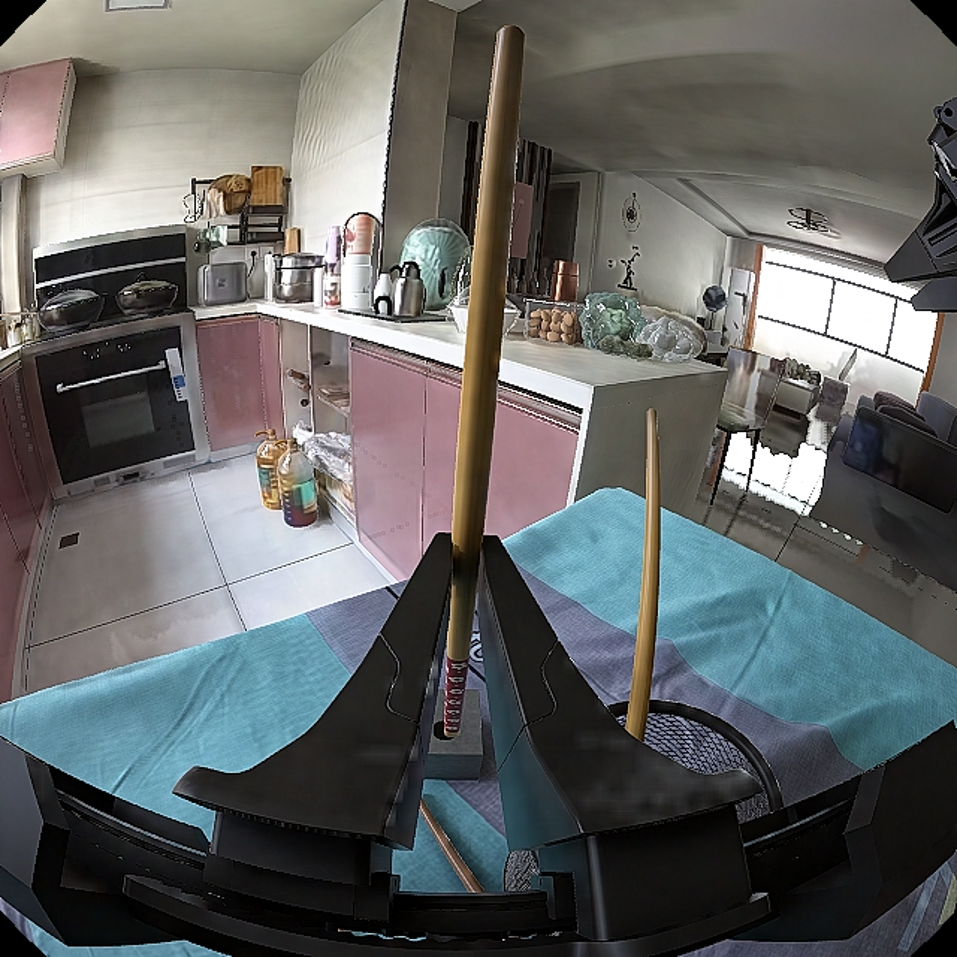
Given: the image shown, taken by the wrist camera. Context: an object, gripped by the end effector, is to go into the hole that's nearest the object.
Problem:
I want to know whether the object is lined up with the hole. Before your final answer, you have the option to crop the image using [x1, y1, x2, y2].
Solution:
[380, 650, 530, 800]
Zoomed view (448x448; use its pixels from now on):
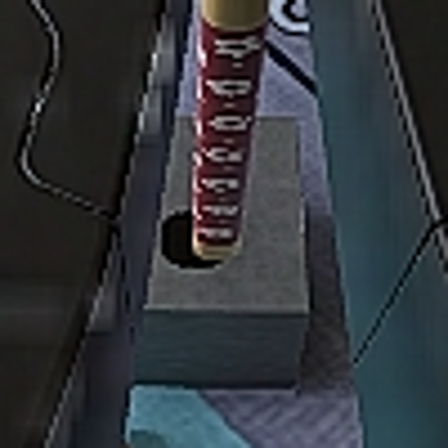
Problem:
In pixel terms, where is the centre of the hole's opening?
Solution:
x=194, y=239
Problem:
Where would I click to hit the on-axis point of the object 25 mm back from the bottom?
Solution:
x=220, y=189
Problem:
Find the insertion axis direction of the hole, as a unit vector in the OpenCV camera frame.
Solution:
[-0.08, 0.89, 0.45]
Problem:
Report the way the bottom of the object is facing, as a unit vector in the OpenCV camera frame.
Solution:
[-0.07, 0.78, 0.63]
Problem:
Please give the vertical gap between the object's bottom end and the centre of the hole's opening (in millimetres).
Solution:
8.9 mm
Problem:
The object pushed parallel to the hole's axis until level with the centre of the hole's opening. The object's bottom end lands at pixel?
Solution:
x=214, y=267
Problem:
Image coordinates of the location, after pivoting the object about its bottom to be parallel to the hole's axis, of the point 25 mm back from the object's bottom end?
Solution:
x=223, y=157
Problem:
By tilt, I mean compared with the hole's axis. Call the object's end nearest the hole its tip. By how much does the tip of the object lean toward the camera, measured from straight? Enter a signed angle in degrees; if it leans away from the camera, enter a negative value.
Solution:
-12°
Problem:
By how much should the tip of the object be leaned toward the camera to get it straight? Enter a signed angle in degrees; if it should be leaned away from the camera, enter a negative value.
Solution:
12°
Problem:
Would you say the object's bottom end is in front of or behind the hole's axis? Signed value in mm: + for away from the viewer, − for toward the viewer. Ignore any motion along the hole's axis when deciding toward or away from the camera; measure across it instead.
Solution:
-5.3
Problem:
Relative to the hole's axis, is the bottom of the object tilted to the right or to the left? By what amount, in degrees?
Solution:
0°
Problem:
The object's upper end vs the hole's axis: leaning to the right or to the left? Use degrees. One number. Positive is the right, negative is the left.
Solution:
0
